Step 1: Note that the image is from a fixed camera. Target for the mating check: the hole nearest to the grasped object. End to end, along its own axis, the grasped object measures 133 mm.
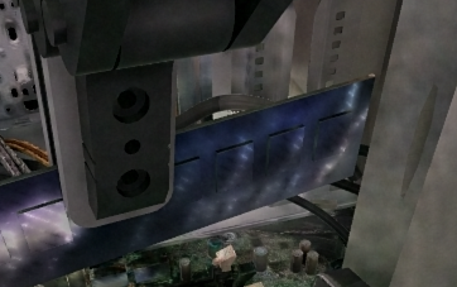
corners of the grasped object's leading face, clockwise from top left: (372, 73), (375, 76), (353, 175), (350, 173)
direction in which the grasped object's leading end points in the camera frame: [0.91, -0.32, 0.27]
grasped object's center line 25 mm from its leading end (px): (277, 155)
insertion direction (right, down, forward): [0.97, -0.20, 0.14]
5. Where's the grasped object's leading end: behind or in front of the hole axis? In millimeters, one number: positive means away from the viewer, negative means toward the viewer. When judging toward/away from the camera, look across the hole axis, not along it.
15
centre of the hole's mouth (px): (417, 146)
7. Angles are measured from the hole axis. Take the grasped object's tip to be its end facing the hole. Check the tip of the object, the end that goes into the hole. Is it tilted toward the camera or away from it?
Away from it
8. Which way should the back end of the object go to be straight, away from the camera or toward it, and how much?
Away from the camera, 9 degrees.
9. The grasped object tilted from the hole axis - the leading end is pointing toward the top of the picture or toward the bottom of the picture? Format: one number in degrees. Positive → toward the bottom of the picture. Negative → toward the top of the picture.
-6
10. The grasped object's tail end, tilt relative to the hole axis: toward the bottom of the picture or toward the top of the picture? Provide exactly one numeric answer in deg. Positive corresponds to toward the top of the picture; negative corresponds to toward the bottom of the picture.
-6
